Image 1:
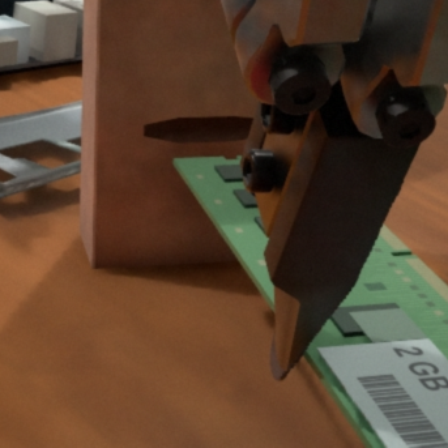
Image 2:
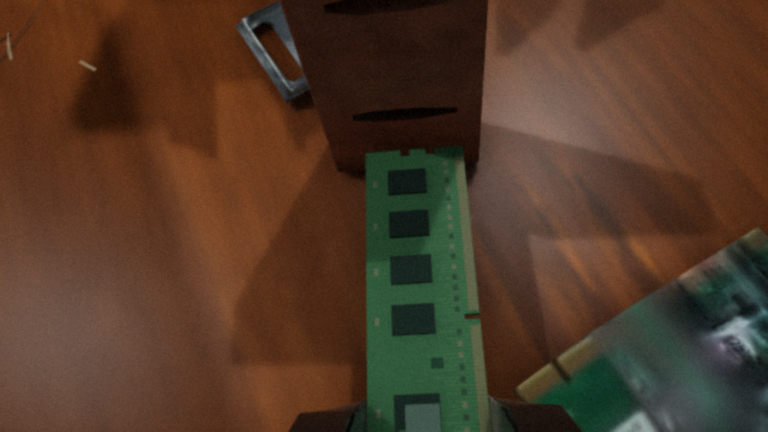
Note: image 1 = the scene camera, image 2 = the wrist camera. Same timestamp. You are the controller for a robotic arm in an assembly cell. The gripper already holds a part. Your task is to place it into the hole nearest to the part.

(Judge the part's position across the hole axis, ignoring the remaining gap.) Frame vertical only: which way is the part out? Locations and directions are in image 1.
Toward the bottom
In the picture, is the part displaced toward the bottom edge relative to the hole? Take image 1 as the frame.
Yes
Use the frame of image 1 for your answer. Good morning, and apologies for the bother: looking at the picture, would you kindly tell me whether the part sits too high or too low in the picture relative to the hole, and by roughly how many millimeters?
Too low, by 2.3 mm
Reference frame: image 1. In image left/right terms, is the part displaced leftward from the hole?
No
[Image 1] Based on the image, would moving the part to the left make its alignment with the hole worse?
No
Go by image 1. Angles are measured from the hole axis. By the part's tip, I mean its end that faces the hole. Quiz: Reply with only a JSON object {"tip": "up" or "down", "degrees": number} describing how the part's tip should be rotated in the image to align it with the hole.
{"tip": "up", "degrees": 3}
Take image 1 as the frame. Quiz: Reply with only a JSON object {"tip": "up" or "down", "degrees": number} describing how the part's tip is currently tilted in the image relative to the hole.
{"tip": "down", "degrees": 3}
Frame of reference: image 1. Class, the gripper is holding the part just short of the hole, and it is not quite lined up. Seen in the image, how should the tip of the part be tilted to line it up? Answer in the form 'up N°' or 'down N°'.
up 3°
